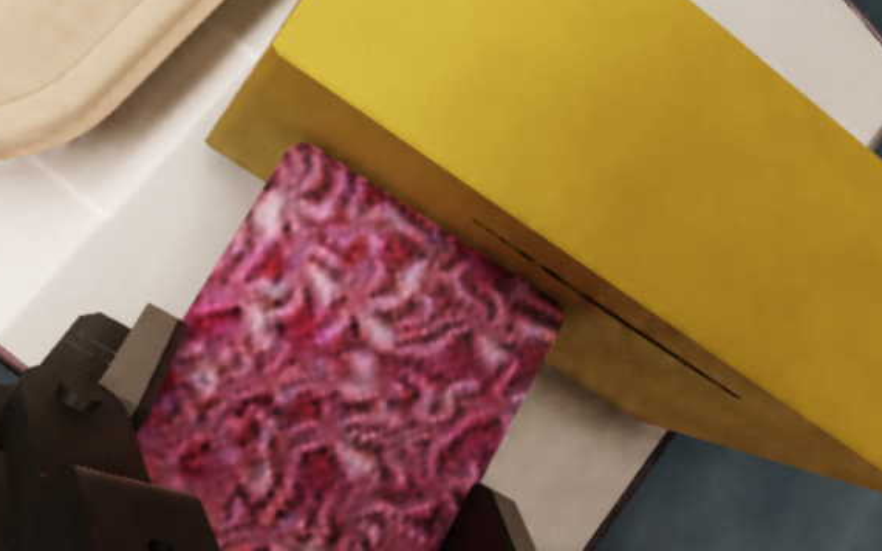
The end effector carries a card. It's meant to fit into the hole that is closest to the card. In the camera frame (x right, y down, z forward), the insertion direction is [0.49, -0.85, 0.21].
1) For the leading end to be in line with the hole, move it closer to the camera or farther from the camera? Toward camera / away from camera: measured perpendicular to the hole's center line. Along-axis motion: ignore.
closer
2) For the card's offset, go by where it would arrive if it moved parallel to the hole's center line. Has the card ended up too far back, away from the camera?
Yes
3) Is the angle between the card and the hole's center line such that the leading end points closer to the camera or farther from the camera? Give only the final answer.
closer
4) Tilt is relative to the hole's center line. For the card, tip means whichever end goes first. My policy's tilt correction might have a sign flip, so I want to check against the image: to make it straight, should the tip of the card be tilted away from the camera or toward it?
The tip should be tilted away from the camera.
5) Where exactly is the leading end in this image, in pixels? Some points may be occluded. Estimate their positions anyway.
(439, 226)
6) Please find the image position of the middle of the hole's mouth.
(610, 313)
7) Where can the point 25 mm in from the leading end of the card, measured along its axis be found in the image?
(365, 355)
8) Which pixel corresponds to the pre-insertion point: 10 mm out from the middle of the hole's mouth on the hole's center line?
(582, 366)
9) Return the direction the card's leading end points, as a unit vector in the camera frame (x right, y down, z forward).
[0.49, -0.86, 0.16]
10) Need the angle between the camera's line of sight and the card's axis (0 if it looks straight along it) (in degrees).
81
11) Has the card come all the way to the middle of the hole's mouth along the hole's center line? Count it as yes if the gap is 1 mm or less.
yes
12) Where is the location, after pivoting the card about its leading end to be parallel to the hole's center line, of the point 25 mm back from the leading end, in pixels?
(364, 354)
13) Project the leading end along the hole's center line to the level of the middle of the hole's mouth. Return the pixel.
(441, 223)
